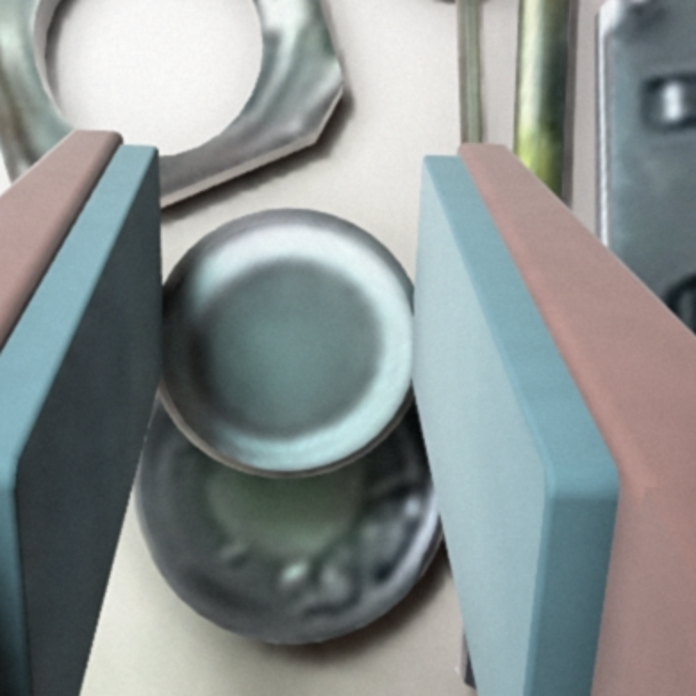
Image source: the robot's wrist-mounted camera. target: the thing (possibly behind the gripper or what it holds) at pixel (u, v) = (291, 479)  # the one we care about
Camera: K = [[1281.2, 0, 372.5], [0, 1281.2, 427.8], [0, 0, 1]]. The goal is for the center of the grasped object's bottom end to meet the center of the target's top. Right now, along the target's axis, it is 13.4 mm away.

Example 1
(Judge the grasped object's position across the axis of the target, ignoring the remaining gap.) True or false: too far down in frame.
False
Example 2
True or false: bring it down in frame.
True
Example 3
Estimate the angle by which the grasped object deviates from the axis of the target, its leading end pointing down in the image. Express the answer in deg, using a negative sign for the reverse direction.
-13
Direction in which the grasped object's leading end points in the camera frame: [-0.06, -0.24, 0.97]
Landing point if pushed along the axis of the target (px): [288, 350]
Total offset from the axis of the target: 13 mm
